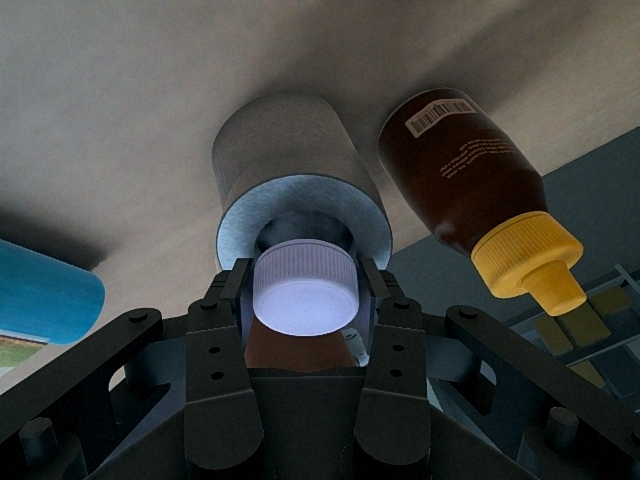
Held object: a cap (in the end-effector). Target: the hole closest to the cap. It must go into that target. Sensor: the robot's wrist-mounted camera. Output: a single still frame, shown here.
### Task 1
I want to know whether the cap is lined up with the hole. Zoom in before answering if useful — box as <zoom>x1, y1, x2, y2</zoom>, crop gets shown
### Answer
<zoom>220, 160, 400, 340</zoom>
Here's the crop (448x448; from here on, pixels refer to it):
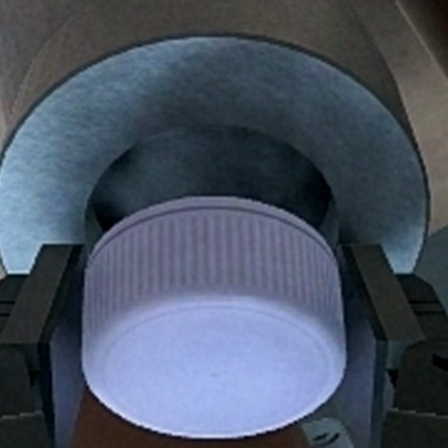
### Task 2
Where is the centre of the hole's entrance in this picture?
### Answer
[212, 232]
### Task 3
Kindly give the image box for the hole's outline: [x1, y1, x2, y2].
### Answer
[84, 123, 338, 325]
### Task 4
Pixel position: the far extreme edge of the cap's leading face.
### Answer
[214, 349]
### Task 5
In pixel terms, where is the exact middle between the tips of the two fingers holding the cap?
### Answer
[212, 311]
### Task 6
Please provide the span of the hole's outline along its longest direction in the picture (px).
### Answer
255 px
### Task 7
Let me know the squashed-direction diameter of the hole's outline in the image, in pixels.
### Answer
201 px
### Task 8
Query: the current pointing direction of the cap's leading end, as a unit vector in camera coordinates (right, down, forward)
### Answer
[-0.03, -0.73, 0.69]
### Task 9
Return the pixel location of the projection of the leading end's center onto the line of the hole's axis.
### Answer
[212, 256]
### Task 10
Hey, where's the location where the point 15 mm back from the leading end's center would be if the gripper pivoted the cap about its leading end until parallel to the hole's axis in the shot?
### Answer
[213, 341]
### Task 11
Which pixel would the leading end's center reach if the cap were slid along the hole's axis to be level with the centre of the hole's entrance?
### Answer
[211, 253]
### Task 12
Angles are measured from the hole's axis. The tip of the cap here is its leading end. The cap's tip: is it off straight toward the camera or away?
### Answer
Toward, by 11°.
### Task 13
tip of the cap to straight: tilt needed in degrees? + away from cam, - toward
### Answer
+11°
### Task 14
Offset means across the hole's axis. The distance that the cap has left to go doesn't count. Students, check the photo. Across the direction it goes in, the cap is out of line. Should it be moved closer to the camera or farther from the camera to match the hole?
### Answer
Closer
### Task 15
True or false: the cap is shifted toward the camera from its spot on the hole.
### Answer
False
